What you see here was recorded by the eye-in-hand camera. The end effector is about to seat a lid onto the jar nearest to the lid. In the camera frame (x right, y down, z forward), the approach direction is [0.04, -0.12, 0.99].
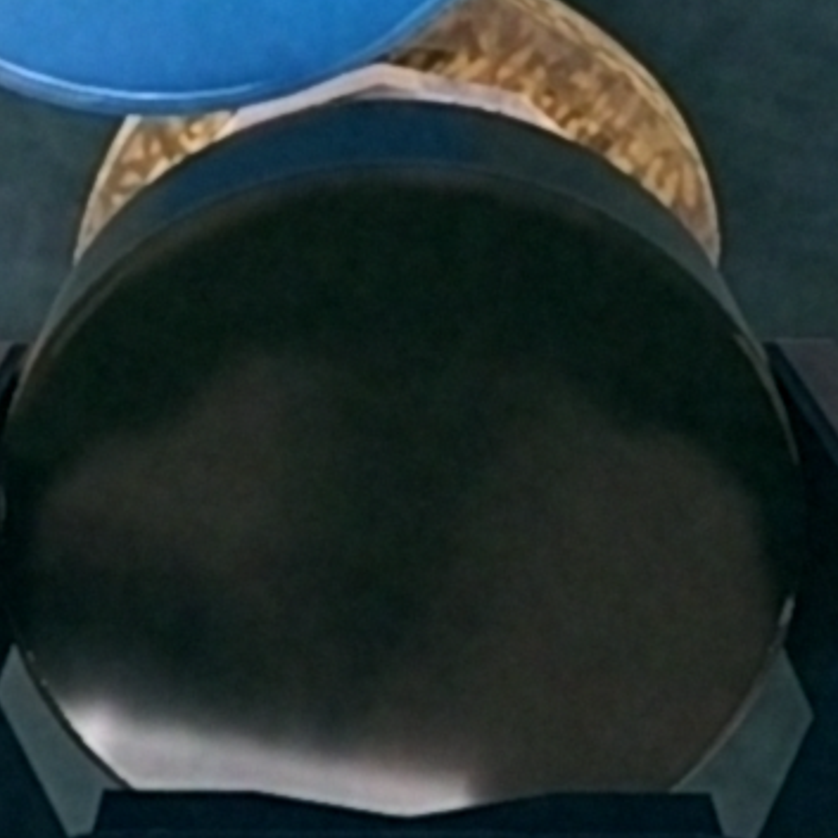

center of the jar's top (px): (394, 376)
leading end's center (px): (392, 439)
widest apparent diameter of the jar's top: 584 px
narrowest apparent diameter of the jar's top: 562 px
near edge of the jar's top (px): (388, 87)
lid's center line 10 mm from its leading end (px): (394, 501)
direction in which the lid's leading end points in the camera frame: [0.03, -0.28, 0.96]
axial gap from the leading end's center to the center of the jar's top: 16.0 mm
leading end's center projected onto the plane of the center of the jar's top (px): (391, 380)
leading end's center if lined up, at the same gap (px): (395, 434)
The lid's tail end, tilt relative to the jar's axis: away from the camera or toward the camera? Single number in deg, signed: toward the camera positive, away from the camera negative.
-9
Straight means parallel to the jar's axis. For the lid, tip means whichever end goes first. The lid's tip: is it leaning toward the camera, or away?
toward
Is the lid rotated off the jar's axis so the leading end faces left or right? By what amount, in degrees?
0°
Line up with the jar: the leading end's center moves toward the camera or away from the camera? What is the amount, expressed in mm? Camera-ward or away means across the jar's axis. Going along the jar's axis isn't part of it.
toward, 0.4 mm
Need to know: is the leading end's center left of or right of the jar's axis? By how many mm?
left, 0.3 mm
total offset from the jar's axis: 0.5 mm
